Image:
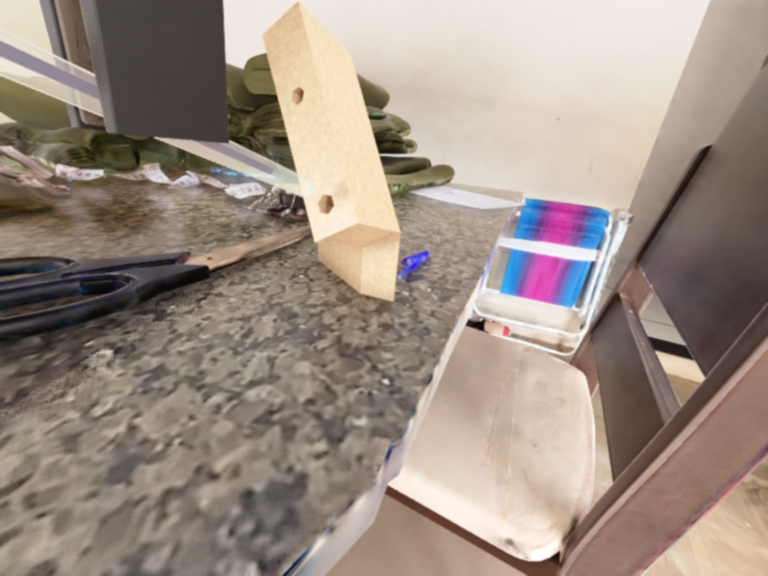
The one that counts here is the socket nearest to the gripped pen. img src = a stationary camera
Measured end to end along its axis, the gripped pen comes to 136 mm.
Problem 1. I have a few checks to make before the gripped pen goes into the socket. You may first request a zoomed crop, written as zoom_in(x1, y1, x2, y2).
zoom_in(240, 120, 370, 250)
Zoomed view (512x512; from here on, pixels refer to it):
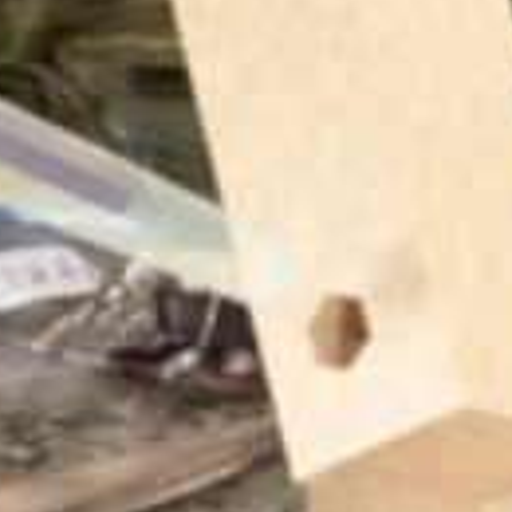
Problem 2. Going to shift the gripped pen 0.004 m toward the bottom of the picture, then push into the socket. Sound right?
No. Swing the gripped pen's rear end 5° toward the bottom of the picture, pivoting on its leading end. Then make that move, and slide it straight in.
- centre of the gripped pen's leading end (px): (268, 274)
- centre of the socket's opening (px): (337, 331)
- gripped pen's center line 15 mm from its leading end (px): (161, 226)
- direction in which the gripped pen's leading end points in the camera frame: [0.45, 0.03, 0.89]
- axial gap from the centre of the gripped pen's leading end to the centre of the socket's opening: 0.012 m
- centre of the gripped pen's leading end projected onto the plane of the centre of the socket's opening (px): (343, 297)
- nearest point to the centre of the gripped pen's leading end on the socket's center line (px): (263, 311)
